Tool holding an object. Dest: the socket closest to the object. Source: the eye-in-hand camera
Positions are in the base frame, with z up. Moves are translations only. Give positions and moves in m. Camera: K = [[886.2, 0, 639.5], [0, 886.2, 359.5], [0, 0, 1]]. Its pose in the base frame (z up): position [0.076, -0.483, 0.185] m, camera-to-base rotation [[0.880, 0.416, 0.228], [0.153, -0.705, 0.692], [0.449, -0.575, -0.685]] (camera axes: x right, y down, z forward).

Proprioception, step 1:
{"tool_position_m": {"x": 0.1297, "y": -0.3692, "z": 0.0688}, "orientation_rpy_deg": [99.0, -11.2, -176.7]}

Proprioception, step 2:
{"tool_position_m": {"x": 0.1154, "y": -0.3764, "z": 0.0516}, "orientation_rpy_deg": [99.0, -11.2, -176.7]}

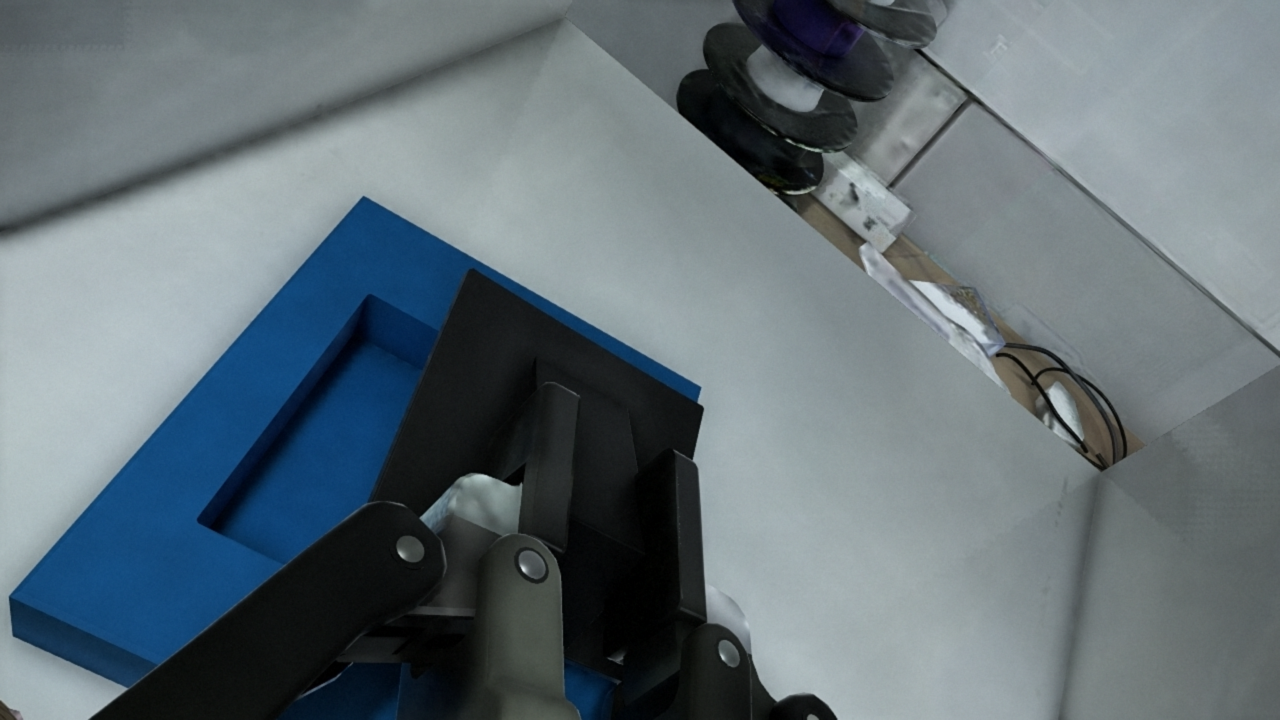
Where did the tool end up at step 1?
{"x": 0.1297, "y": -0.3692, "z": 0.0688}
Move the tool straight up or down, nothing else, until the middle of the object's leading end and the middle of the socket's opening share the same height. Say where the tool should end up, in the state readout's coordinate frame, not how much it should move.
{"x": 0.1154, "y": -0.3764, "z": 0.0378}
